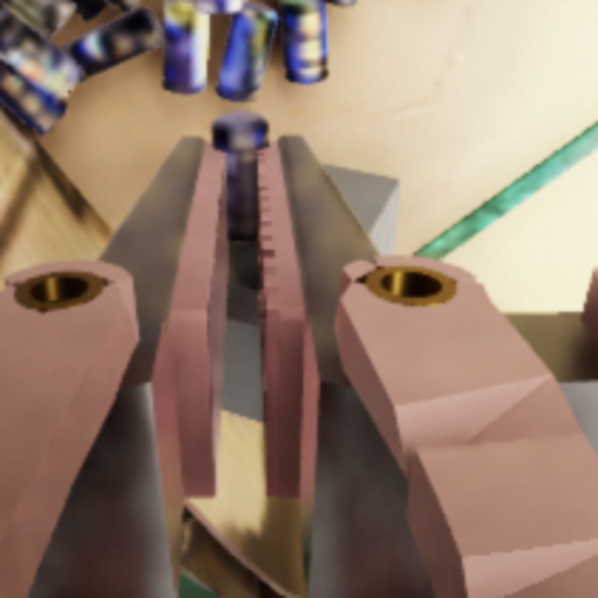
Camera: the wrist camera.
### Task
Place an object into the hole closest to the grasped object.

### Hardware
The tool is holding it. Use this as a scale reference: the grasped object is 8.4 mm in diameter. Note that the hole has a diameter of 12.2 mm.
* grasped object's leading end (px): (243, 232)
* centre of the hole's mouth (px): (271, 268)
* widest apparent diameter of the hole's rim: 76 px
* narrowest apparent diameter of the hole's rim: 46 px
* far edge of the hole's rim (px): (269, 245)
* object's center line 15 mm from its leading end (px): (240, 139)
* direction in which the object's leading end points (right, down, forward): [0.02, 0.83, 0.56]
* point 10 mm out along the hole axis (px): (269, 215)
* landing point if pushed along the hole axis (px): (246, 269)
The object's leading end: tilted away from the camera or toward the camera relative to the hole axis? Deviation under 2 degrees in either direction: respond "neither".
toward
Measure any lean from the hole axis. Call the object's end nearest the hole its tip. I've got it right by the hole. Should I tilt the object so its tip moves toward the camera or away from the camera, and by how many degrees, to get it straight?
Tip away from the camera, 9°
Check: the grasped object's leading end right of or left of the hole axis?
left
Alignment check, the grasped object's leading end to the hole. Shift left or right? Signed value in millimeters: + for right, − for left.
4.0
